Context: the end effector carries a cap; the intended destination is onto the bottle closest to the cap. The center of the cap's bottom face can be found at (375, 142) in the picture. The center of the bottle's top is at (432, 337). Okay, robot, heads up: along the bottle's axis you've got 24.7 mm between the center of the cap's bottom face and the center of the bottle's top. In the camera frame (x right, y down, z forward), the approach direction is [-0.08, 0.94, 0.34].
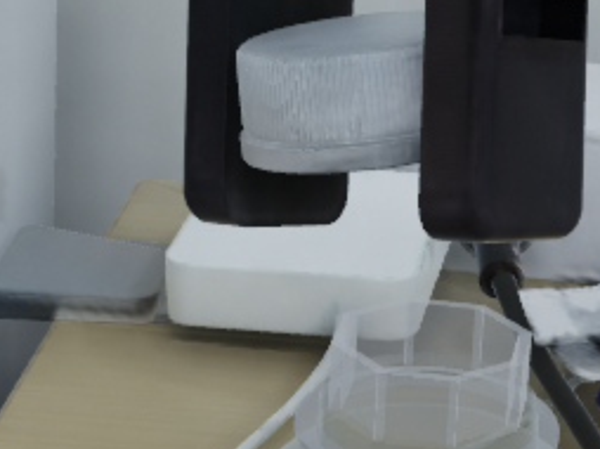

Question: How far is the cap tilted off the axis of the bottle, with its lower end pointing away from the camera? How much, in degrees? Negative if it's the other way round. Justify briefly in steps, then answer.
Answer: Lower end at (375, 142)
10 mm back along its center line: (364, 51)
If it were straight, that would be at (380, 54)
The difference has a component of 3.5 px further from the camera
At about 2.75 px/mm, that's 3.5 / 2.75 = 1.3 mm
Its upper end leans asin(1.3 / 10) = 7° that way, so its lower end points nearer to the camera
Answer: -7
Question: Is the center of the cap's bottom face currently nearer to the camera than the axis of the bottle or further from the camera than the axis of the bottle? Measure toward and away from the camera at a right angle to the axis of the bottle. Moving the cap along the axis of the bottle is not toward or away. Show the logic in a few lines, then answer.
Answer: Lower end at (375, 142), bottle at (432, 337)
Gap along the axis ≈ 24.7 mm
Pushed straight on, it lands at (365, 350)
Its miss has a component of 16.0 px nearer to the camera
Scale that way ≈ 3.65 px/mm
Offset = 16.0 / 3.65 = 4.4 mm
Answer: nearer
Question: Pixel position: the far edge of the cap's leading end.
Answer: (381, 116)
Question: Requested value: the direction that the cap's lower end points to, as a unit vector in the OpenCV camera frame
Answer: [0.10, 0.97, 0.23]
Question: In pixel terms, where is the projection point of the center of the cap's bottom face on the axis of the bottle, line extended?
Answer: (445, 133)
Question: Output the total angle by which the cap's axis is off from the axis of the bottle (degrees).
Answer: 12°
